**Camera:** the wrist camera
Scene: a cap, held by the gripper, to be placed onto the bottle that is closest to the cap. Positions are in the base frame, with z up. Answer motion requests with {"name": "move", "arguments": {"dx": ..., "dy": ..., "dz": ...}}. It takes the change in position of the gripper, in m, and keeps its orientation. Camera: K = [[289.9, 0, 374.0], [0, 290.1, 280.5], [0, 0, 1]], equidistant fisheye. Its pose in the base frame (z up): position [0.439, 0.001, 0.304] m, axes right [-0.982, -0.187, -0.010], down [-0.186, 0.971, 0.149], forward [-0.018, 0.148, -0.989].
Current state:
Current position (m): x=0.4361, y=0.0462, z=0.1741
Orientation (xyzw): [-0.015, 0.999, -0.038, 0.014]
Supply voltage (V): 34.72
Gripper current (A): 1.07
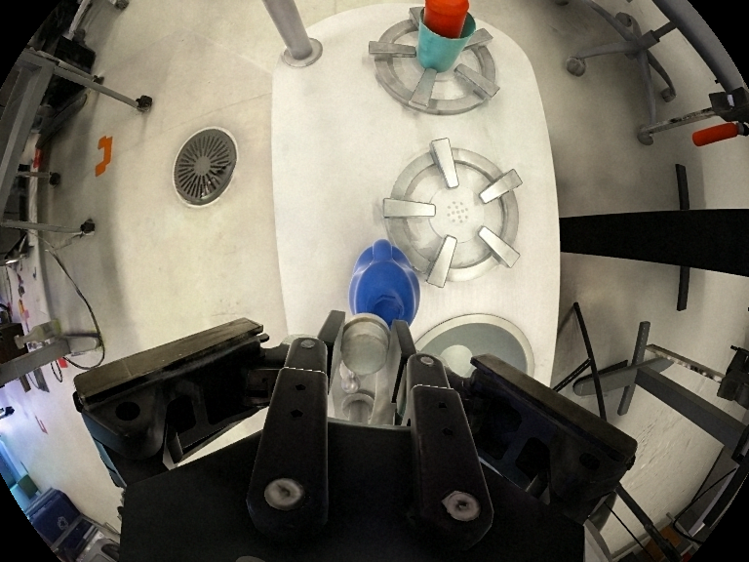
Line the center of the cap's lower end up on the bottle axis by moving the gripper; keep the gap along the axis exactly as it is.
{"name": "move", "arguments": {"dx": -0.0102, "dy": -0.0058, "dz": 0.0000}}
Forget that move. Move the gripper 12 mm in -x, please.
{"name": "move", "arguments": {"dx": -0.0120, "dy": 0.0000, "dz": 0.0000}}
